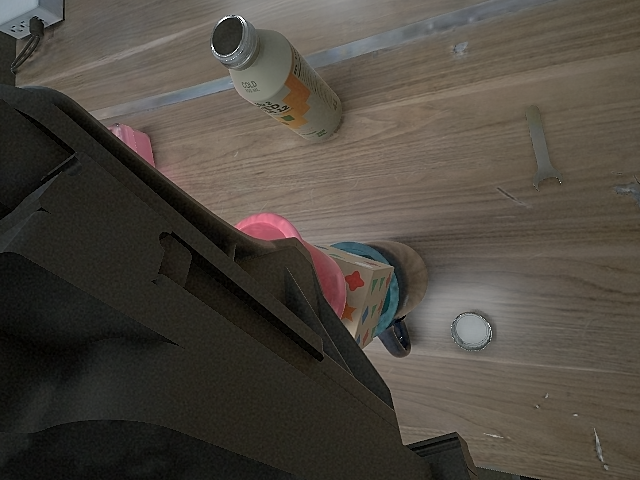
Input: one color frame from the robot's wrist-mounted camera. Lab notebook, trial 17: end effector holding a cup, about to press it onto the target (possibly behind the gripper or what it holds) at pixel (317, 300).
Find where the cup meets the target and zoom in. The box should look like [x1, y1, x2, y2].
[230, 210, 440, 420]
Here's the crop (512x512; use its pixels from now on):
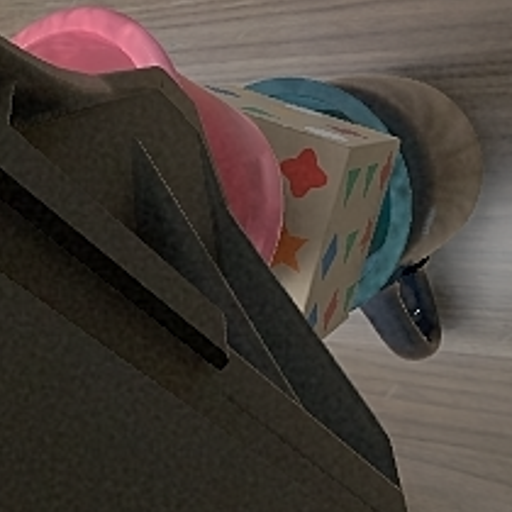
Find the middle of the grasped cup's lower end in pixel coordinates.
[191, 213]
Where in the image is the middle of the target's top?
[213, 220]
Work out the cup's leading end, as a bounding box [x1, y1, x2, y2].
[109, 103, 285, 331]
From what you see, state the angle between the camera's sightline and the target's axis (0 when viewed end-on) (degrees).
25 degrees
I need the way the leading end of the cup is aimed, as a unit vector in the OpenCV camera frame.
[0.61, 0.27, 0.74]
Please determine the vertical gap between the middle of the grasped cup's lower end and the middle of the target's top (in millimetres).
15.0 mm
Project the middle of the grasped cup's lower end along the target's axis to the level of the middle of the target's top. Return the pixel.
[216, 206]
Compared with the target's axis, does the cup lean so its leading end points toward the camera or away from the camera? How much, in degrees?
Toward, 11 degrees
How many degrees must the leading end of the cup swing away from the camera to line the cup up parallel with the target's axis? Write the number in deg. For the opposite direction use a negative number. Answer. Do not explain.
11
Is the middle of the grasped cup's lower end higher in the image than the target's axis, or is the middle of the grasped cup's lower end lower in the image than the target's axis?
Higher
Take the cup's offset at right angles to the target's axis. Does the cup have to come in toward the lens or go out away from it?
out
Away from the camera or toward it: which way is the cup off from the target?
toward
